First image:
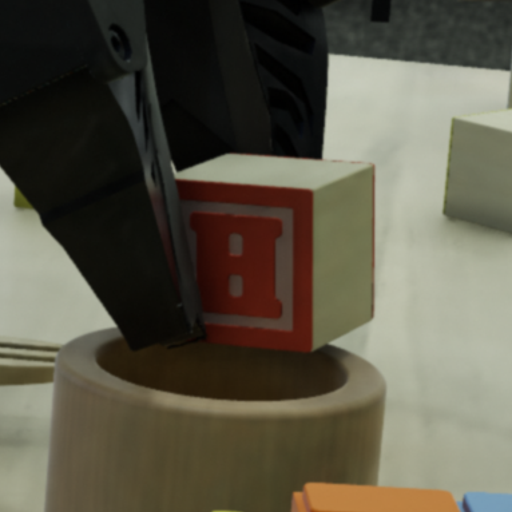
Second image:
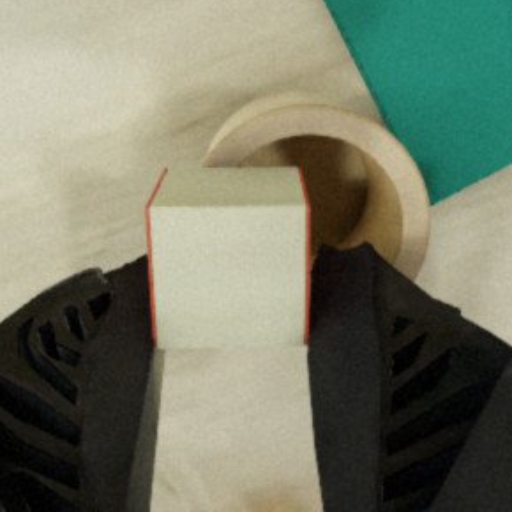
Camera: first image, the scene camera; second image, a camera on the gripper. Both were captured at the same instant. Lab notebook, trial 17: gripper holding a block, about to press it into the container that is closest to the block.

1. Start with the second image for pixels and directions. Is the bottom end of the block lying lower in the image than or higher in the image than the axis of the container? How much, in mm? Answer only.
1.2 mm higher

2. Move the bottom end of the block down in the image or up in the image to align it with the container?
Down

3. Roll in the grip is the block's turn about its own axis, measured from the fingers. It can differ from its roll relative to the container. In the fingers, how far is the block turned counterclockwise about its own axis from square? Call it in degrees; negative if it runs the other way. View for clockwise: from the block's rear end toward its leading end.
-1

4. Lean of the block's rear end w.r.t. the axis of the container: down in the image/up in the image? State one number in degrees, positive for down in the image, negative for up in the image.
5
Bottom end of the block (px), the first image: (268, 329)
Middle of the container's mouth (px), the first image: (221, 364)
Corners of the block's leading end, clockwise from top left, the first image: (160, 338), (228, 306), (374, 319), (311, 353)
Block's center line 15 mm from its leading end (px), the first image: (268, 247)
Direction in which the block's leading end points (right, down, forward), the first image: [0.00, 0.98, 0.18]
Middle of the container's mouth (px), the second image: (309, 228)
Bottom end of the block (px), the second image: (234, 228)
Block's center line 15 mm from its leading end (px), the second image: (232, 252)
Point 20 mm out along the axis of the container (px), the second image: (317, 253)
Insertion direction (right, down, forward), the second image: [-0.04, -0.20, 0.98]
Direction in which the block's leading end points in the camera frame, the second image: [-0.04, -0.29, 0.96]
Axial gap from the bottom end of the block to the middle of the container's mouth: 3.1 mm
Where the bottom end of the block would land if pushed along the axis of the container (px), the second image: (234, 224)
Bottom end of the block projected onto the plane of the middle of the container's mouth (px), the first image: (267, 345)

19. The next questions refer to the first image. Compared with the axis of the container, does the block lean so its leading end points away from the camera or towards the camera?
Towards

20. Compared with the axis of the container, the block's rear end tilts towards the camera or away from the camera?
Away

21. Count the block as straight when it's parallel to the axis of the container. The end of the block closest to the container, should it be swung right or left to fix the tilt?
It should be swung left.

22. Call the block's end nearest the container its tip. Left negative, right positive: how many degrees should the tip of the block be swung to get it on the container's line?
-5°
